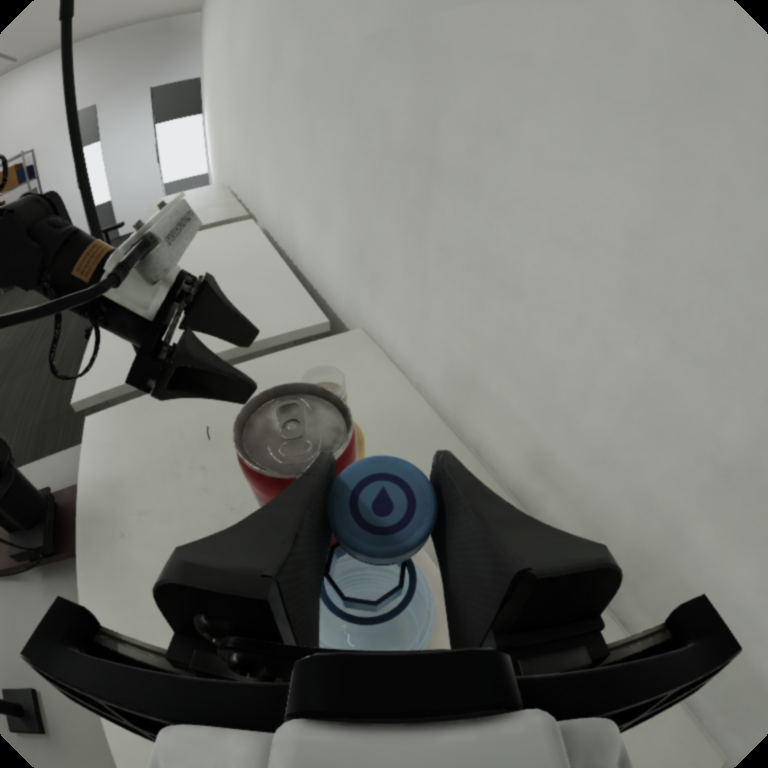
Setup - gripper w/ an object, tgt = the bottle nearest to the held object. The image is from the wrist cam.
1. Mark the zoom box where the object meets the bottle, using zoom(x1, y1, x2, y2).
zoom(240, 380, 520, 660)
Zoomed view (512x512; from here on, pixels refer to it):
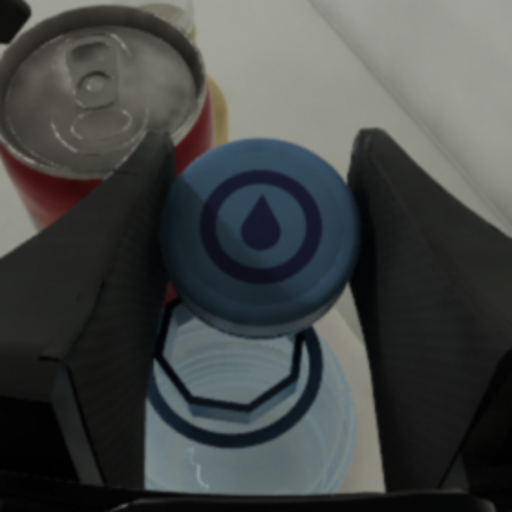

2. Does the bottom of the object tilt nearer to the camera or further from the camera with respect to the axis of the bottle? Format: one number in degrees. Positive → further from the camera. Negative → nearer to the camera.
11

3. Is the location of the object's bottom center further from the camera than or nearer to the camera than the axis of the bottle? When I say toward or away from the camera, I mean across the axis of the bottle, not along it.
further

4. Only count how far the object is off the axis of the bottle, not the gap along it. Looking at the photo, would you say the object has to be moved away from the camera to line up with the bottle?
No

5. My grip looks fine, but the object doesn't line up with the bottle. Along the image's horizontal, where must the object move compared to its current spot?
To the left of it.

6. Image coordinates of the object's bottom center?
(258, 249)

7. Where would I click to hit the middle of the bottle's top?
(229, 341)

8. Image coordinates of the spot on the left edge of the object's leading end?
(165, 246)

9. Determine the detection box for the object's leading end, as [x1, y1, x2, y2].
[165, 165, 351, 340]

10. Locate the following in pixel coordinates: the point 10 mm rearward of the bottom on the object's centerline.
(260, 231)

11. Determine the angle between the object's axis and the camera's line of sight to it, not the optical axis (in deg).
16°

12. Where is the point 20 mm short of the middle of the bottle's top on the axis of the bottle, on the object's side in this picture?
(227, 296)

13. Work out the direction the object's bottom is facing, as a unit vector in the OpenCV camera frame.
[-0.03, 0.60, 0.80]

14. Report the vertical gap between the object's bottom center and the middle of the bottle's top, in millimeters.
6.3 mm

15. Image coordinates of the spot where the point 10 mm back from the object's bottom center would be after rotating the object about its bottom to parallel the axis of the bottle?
(260, 220)

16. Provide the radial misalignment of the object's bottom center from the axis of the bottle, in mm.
15.2 mm
